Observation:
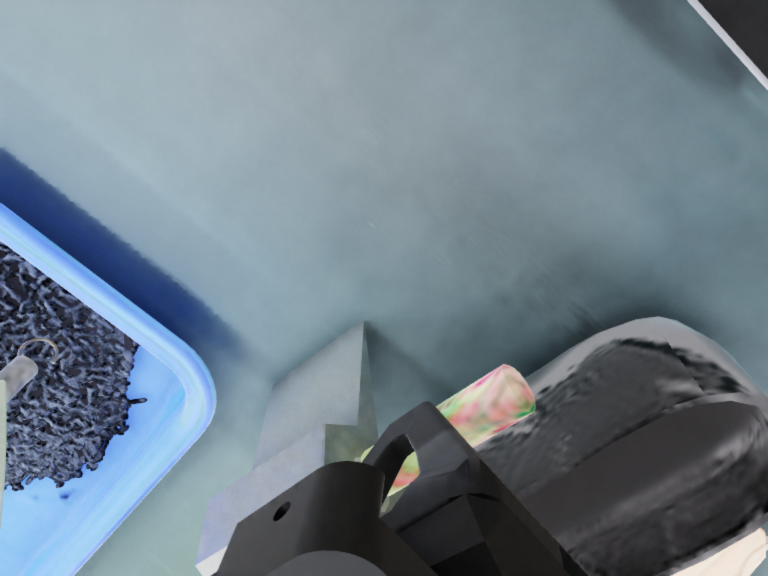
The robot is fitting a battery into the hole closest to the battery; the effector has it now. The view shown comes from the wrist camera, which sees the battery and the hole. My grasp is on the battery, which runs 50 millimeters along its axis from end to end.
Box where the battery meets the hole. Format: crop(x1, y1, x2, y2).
crop(310, 366, 520, 576)
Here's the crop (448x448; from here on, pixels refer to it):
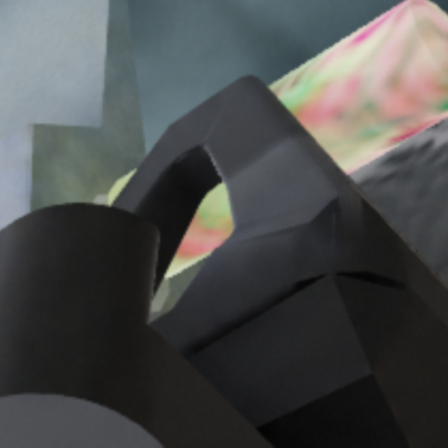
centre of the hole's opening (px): (128, 252)
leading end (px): (137, 232)
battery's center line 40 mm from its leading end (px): (384, 83)
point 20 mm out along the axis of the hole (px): (248, 181)
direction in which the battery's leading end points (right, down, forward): [-0.75, 0.56, 0.36]
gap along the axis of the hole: 1 mm
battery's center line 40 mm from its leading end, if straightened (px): (385, 84)
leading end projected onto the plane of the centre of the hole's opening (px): (131, 235)
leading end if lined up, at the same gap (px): (134, 248)

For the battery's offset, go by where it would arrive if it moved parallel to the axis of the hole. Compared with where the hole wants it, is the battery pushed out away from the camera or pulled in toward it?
Pushed out

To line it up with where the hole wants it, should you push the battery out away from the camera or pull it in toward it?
Pull in
